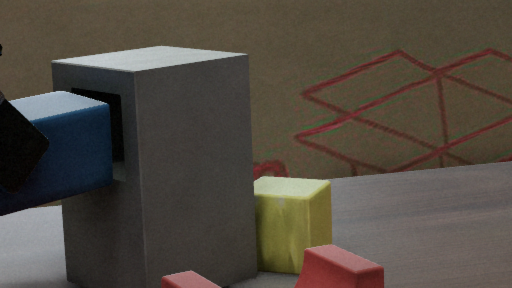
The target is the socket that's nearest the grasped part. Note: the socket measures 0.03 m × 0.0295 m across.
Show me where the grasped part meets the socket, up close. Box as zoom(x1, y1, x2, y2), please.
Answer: zoom(0, 40, 160, 200)
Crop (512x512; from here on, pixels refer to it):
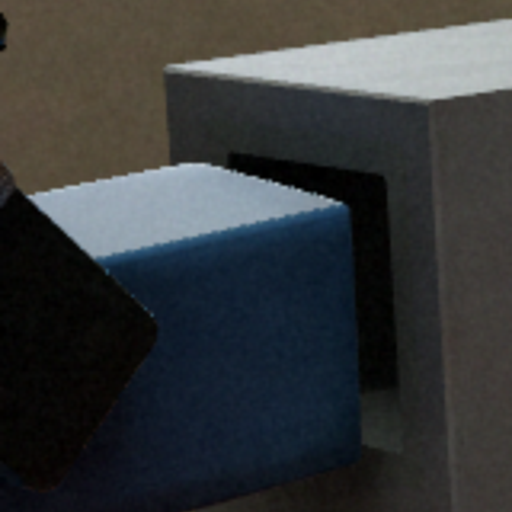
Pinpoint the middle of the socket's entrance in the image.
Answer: (313, 300)
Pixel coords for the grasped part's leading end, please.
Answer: (282, 309)
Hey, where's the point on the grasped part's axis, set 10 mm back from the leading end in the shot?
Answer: (205, 328)
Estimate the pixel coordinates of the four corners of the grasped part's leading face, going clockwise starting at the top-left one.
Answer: (197, 158), (356, 202), (369, 465), (213, 410)
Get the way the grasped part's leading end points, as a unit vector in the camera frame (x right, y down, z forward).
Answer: [0.72, -0.20, 0.66]
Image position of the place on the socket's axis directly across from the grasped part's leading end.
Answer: (283, 305)
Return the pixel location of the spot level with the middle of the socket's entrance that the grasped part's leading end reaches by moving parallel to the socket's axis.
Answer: (312, 304)
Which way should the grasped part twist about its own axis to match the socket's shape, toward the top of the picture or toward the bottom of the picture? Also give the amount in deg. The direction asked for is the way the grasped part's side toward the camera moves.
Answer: Up, 5°
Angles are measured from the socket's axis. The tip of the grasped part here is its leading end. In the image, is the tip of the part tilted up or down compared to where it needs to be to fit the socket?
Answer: up
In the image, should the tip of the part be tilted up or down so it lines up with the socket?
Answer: down
